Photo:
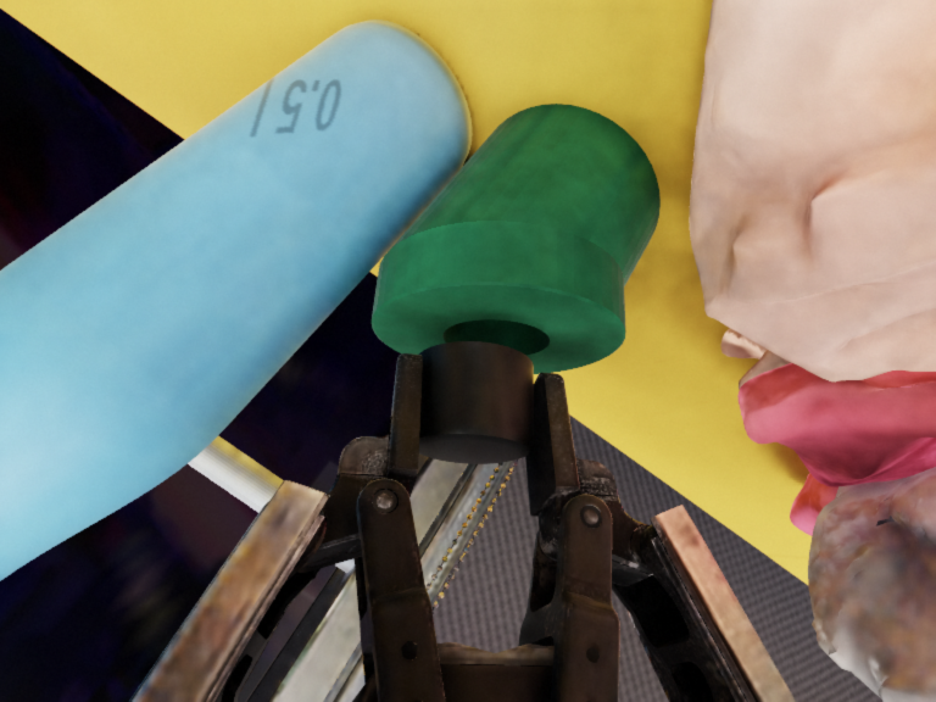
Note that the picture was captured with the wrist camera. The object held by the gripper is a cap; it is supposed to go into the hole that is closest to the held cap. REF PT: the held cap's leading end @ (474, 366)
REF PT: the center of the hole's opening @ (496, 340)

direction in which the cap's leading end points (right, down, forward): [0.05, -0.91, 0.41]
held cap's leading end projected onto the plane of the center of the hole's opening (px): (477, 321)
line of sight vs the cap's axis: 67°
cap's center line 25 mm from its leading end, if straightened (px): (468, 445)
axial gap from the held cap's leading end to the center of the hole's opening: 15.6 mm
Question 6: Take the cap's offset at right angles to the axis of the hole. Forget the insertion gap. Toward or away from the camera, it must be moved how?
Away from the camera
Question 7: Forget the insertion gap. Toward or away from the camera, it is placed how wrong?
Too much toward the camera
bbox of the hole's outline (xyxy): [443, 319, 549, 357]
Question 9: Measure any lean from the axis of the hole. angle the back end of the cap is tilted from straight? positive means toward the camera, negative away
+5°
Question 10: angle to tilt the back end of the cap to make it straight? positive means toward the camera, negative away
-5°
